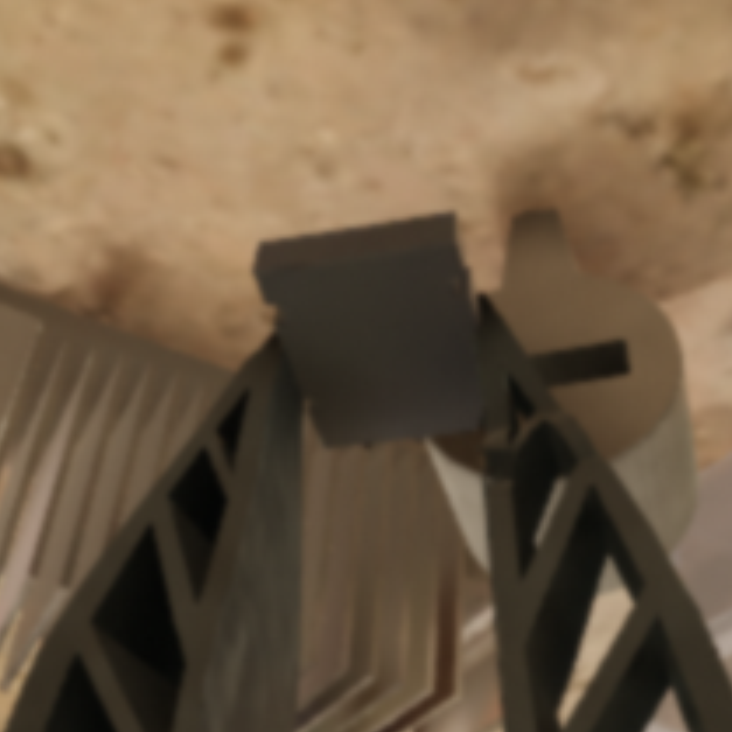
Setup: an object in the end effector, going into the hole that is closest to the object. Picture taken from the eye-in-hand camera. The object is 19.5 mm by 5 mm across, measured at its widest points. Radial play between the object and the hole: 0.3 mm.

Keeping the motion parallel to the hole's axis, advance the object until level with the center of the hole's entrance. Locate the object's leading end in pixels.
(436, 485)
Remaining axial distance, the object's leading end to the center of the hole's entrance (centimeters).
0.9 cm
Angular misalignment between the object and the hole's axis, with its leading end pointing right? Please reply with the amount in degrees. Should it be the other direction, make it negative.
-3
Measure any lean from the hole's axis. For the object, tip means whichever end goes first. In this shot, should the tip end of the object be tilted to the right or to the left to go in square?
It should be tilted to the right.
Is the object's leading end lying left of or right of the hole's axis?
left
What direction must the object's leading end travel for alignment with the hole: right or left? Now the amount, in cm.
1.6 cm right
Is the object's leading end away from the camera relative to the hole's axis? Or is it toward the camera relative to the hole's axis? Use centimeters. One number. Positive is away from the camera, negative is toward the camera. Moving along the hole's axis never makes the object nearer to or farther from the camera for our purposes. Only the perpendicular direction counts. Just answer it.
-1.1
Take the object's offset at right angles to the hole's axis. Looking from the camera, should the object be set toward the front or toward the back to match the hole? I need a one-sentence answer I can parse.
It should be set toward the back.
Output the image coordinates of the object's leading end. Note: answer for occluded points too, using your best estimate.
(417, 441)
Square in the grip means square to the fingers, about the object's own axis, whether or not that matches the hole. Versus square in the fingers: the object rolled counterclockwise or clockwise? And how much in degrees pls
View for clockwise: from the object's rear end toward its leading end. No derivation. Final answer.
0°
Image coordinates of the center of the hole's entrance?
(545, 370)
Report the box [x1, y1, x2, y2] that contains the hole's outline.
[464, 338, 630, 401]
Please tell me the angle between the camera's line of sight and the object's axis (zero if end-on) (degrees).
44
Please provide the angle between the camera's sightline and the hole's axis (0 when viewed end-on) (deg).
41
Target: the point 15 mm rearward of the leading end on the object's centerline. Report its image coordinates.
(386, 343)
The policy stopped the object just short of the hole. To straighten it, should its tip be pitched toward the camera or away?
Its tip should be pitched away from the camera.
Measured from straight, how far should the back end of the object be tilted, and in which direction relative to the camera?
5°, toward the camera
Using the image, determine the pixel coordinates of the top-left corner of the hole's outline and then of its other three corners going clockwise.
(464, 366), (625, 338), (630, 373), (464, 401)
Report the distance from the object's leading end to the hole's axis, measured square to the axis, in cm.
2.0
